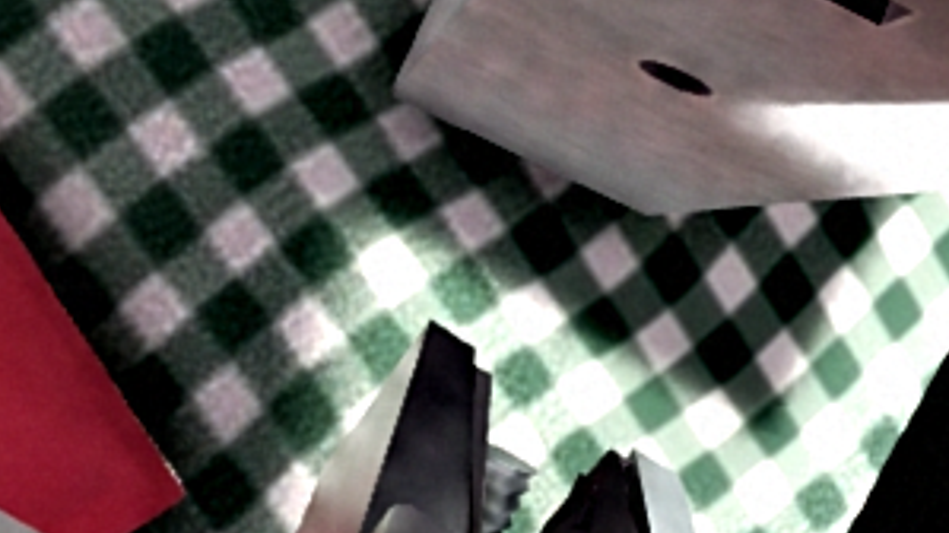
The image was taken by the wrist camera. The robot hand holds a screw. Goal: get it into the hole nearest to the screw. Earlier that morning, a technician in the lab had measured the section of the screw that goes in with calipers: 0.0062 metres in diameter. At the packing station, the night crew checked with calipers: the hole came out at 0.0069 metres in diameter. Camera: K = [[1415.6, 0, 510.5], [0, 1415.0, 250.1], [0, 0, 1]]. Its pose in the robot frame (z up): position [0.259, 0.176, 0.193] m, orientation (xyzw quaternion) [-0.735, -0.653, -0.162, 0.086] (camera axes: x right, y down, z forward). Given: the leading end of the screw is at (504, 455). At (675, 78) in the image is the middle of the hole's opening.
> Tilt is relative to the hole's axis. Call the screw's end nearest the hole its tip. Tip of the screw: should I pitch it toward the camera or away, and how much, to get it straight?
Away, 7°

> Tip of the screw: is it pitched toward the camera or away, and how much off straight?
Toward, 7°

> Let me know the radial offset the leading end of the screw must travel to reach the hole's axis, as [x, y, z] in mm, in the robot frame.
[0.6, 1.0, -2.0]

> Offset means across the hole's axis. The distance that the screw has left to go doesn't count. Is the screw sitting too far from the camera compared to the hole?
No

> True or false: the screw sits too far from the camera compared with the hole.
False

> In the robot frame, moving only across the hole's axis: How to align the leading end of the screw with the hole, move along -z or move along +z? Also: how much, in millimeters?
-z, 2 mm

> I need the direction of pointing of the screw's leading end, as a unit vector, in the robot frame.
[-0.85, 0.51, 0.14]

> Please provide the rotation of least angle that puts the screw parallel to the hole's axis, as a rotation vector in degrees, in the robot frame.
[-4, -7, 0]

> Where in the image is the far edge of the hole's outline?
(671, 86)

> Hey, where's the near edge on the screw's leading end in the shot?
(501, 462)

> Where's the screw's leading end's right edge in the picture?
(539, 473)

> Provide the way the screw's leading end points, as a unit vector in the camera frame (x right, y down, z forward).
[0.45, -0.89, -0.06]

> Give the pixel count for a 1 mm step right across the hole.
12.1

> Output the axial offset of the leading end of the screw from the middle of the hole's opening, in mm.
34 mm

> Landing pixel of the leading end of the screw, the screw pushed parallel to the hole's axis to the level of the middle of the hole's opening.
(674, 71)
